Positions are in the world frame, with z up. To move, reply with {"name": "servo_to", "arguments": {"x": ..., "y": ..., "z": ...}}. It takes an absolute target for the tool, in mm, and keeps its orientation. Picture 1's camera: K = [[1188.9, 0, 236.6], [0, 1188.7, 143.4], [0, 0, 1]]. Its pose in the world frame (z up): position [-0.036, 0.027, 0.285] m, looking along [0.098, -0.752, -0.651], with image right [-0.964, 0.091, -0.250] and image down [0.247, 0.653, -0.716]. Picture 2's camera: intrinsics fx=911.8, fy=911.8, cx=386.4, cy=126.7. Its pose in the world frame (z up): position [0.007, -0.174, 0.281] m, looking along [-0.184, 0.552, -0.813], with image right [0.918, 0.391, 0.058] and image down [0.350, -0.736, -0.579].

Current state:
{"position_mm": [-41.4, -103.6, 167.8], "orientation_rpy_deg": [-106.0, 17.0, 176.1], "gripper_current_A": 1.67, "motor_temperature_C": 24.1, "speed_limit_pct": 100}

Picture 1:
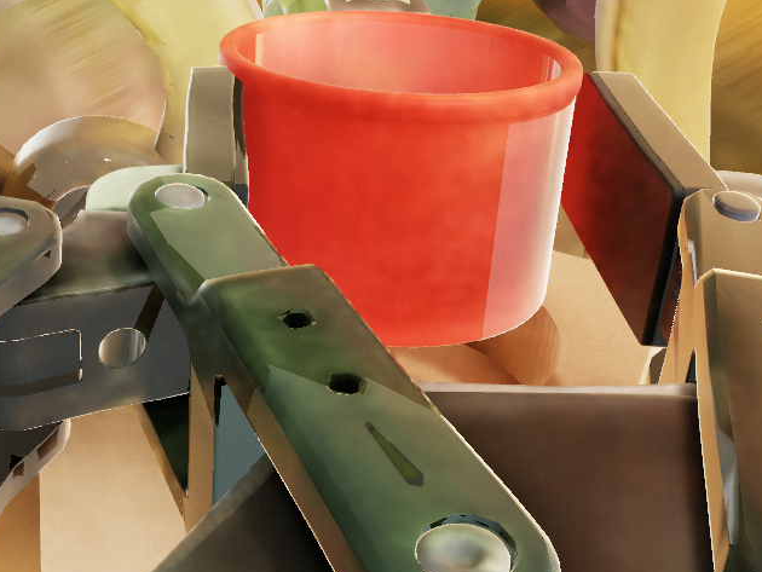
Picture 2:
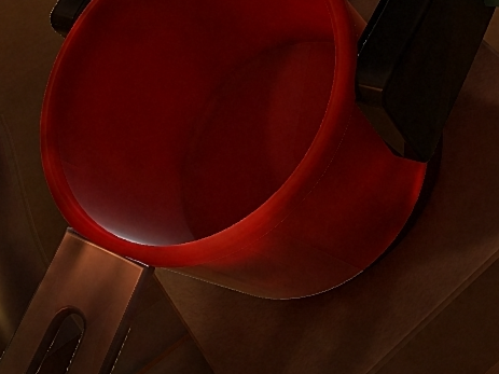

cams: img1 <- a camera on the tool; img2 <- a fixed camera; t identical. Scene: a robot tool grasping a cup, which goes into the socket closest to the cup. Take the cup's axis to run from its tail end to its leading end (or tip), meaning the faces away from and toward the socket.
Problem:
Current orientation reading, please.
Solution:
[-106.0, 17.0, 176.1]
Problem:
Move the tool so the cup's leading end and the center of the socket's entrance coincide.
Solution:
{"name": "servo_to", "arguments": {"x": -41.3, "y": -99.1, "z": 162.4}}
